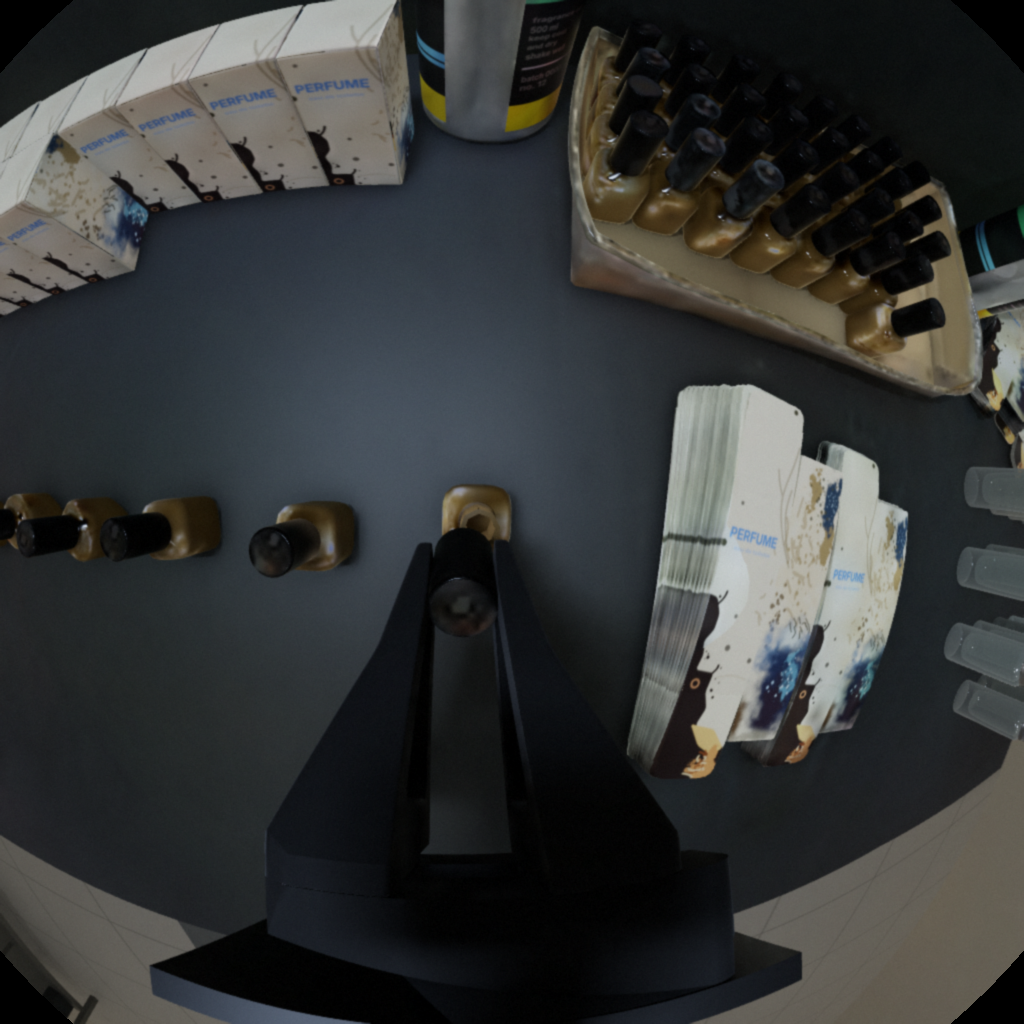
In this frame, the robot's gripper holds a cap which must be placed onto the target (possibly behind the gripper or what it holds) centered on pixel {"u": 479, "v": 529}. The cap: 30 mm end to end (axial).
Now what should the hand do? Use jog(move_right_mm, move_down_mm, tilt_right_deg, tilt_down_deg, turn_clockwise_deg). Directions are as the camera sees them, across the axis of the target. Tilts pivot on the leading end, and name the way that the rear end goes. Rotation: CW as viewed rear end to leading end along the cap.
jog(4.6, -5.5, 0, -14, 0)

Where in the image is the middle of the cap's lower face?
(463, 553)

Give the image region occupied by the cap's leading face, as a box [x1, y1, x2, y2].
[434, 526, 492, 579]

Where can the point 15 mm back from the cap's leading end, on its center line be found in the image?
(463, 578)

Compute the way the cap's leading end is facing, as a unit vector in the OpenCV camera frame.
[-0.09, -0.31, 0.95]

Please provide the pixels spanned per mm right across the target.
3.4

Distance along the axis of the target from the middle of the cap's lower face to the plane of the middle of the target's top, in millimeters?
Unclear when looking along the axis: about 9 to 23 mm. A look from the side would settle it.

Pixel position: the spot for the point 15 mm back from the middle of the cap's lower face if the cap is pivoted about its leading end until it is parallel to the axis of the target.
(463, 563)

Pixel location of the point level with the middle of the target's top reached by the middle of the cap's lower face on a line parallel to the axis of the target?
(463, 547)

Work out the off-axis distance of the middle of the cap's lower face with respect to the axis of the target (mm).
7.2
